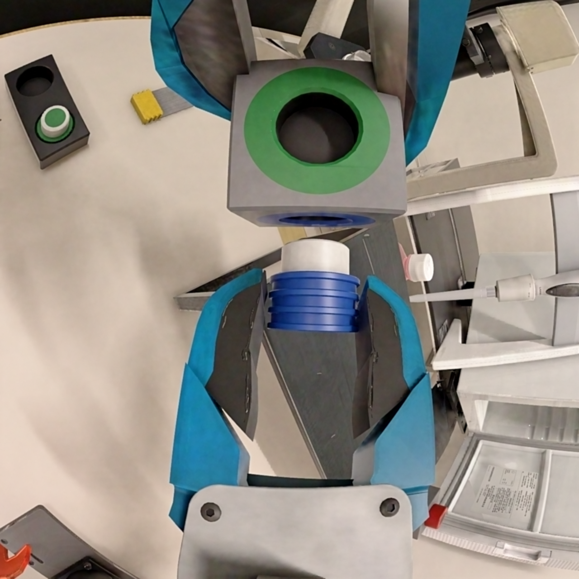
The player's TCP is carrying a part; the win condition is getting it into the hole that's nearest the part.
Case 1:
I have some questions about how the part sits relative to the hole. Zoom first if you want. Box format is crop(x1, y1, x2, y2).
crop(240, 200, 440, 400)
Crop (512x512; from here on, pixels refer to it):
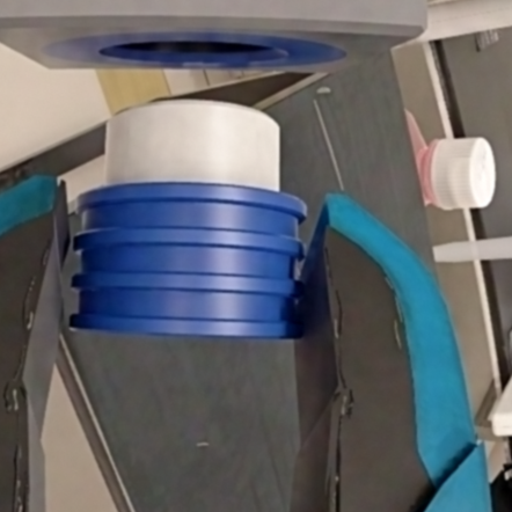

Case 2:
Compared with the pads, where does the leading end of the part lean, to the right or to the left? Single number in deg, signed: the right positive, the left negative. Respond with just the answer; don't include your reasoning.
-1

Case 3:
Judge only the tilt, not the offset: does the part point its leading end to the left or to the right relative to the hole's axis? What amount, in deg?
right, 1 degree

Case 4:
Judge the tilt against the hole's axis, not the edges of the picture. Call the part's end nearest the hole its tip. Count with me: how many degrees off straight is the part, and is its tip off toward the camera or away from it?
14 degrees, away from the camera.

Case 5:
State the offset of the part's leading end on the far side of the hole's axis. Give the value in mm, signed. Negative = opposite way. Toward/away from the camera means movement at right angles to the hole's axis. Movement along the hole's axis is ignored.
-3.0

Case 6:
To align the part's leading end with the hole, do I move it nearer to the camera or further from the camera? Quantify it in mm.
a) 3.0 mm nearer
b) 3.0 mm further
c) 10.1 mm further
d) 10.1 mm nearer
b

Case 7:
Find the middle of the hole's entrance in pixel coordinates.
(193, 53)

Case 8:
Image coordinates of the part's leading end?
(193, 123)

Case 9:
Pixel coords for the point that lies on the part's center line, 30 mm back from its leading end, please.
(188, 285)

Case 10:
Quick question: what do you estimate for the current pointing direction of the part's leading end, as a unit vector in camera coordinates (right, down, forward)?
[0.04, -0.99, 0.12]

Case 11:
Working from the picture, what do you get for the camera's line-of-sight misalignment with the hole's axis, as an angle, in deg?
83 degrees

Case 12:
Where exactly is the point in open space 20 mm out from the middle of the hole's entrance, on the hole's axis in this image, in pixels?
(192, 157)

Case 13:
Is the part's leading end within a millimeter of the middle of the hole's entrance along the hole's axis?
no

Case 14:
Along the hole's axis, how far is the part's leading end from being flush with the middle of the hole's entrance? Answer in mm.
13.6 mm

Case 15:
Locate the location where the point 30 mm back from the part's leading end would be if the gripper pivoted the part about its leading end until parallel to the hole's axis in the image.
(190, 282)

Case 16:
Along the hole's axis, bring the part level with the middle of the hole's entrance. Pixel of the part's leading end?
(193, 51)
